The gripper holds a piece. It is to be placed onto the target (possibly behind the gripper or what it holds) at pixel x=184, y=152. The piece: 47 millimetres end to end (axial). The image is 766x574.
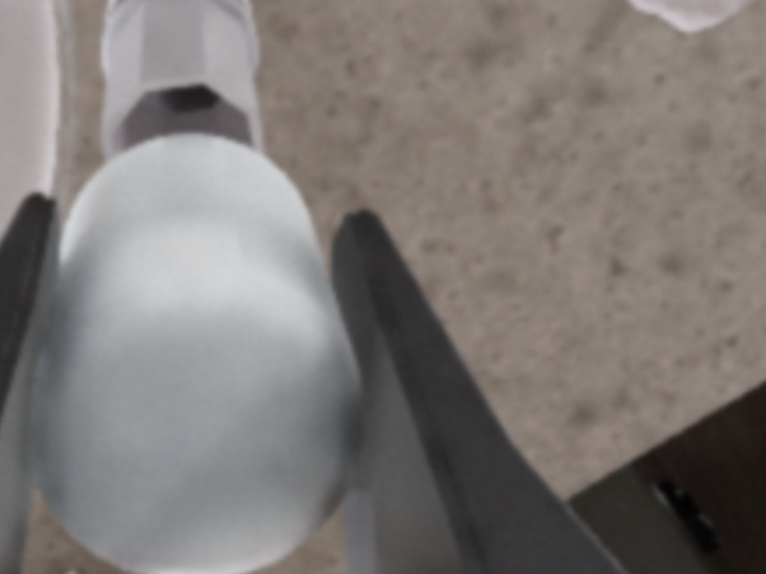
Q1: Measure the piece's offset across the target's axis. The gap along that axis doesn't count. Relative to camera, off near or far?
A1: Near

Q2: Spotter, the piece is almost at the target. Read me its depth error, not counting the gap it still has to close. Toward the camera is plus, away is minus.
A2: +1 mm

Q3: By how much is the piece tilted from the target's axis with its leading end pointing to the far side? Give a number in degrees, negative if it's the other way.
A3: 5.7

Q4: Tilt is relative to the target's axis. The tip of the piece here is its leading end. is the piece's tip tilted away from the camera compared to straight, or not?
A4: yes
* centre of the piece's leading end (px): (189, 247)
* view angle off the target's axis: 22.4°
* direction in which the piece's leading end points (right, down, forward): [-0.10, -0.25, 0.96]
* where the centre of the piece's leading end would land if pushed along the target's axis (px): (185, 146)
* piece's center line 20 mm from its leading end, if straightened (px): (192, 331)
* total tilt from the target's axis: 5.7°
